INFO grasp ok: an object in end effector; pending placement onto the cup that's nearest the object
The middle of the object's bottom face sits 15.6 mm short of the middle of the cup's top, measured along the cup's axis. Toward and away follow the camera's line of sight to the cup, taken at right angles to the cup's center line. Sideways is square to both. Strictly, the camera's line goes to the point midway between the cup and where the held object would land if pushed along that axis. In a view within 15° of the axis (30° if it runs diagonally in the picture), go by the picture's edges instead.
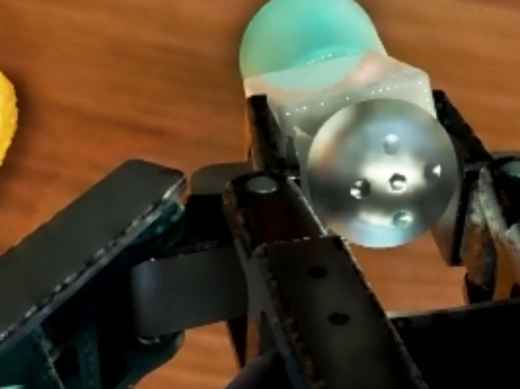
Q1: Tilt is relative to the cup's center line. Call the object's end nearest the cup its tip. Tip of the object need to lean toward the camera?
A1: Yes
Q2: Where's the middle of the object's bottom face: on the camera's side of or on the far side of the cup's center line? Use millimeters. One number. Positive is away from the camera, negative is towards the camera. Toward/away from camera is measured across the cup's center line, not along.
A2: -4.5
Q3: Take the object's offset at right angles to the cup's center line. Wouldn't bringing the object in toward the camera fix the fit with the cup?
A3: No
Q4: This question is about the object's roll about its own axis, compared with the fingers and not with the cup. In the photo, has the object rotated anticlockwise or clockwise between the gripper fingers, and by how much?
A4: It has rotated 11° anticlockwise between the fingers.
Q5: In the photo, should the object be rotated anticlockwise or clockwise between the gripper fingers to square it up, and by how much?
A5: It should be rotated 11° clockwise between the fingers.
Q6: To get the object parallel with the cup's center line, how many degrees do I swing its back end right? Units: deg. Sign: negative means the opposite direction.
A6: -6
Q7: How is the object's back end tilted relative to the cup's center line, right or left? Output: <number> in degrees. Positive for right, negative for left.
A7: 6
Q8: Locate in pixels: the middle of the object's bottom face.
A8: (323, 129)
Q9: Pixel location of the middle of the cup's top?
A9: (341, 115)
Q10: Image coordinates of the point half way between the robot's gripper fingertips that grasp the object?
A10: (343, 133)
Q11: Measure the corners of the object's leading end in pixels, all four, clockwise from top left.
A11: (242, 78), (375, 48), (401, 178), (269, 210)
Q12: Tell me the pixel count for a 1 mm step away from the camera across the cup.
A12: 3.4
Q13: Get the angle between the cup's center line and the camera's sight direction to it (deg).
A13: 21°
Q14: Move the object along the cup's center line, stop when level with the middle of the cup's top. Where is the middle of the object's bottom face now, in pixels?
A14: (314, 111)
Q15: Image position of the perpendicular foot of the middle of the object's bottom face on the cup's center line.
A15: (351, 134)
